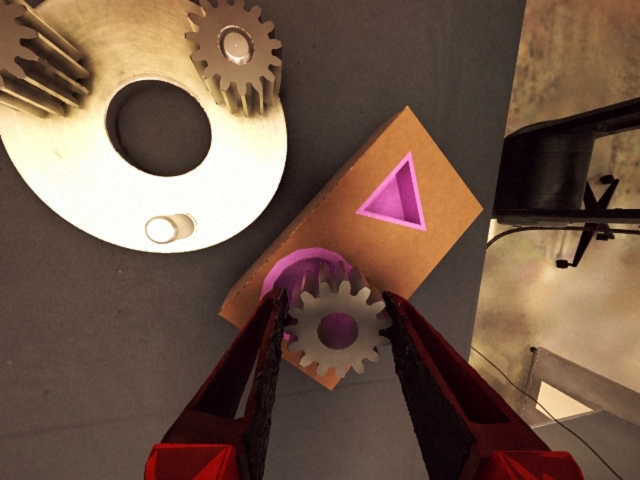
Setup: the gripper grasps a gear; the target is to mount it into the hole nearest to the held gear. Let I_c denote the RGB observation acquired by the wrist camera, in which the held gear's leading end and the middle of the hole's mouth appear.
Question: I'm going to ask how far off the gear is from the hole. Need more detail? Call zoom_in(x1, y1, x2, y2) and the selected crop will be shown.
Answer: zoom_in(210, 190, 420, 400)
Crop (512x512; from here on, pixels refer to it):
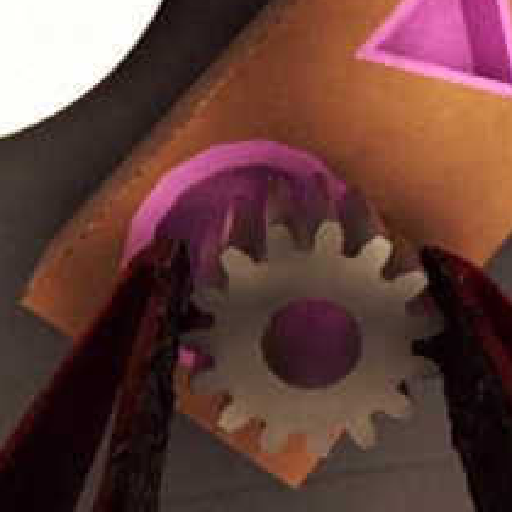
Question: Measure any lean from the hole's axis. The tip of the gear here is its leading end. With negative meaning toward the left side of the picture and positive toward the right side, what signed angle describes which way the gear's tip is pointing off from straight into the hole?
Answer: +14°
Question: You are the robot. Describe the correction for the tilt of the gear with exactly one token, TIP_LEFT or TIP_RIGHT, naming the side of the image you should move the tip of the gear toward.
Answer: TIP_LEFT
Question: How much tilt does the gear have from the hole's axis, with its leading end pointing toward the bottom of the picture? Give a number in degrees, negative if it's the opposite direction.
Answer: -3
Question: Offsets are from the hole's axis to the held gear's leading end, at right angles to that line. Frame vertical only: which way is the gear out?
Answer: Toward the top
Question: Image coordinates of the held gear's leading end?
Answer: (302, 270)
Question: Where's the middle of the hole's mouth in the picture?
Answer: (249, 261)
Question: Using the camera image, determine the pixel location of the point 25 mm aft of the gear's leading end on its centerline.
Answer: (311, 343)
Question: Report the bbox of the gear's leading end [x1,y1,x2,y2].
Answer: [199, 171, 405, 362]
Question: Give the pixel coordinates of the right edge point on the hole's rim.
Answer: (342, 252)
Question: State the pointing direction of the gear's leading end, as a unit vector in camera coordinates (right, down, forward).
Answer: [0.01, -0.18, 0.98]
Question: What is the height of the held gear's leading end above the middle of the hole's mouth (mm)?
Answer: 16.4 mm
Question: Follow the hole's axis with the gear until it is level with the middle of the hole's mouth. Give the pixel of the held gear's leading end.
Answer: (281, 242)
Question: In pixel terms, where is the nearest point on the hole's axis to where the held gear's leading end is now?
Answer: (265, 292)
